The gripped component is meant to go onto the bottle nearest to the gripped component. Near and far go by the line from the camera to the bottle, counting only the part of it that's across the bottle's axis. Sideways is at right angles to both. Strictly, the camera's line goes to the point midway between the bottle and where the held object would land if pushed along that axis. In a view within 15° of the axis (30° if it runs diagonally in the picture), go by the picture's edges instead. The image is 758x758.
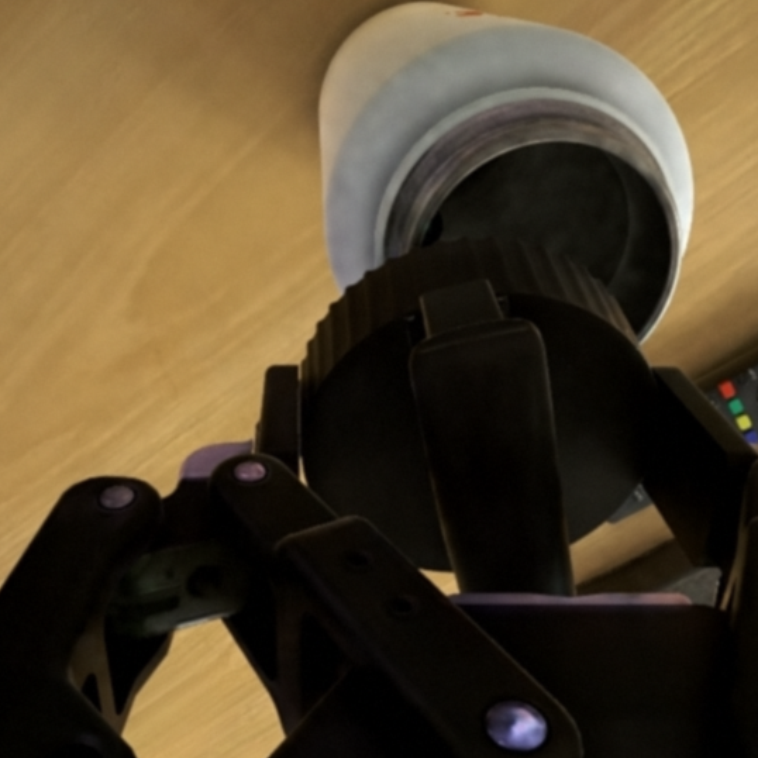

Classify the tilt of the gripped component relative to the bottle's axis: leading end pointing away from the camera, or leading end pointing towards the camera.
Towards

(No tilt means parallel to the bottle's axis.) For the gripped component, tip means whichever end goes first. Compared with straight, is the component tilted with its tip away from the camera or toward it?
It's tilted with its tip toward the camera.

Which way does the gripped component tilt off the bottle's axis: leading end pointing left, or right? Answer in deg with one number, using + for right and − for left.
5

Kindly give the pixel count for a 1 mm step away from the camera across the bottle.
4.4

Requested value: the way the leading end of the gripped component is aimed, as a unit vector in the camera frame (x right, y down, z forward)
[-0.02, -0.59, 0.80]

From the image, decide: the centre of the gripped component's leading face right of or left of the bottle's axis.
Left

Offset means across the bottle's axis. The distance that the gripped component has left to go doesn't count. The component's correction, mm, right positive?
25.5 mm

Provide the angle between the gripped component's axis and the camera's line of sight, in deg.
37

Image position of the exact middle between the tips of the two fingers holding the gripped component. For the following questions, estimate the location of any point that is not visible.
[462, 392]

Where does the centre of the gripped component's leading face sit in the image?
[463, 386]

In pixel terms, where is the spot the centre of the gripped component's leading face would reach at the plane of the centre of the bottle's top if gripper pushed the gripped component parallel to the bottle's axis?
[455, 365]

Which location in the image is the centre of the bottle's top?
[543, 272]

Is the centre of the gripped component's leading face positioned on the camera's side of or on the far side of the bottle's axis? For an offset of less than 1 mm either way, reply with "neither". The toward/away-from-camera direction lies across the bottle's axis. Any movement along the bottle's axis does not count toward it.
Far side

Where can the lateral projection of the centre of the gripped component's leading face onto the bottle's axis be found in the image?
[557, 289]
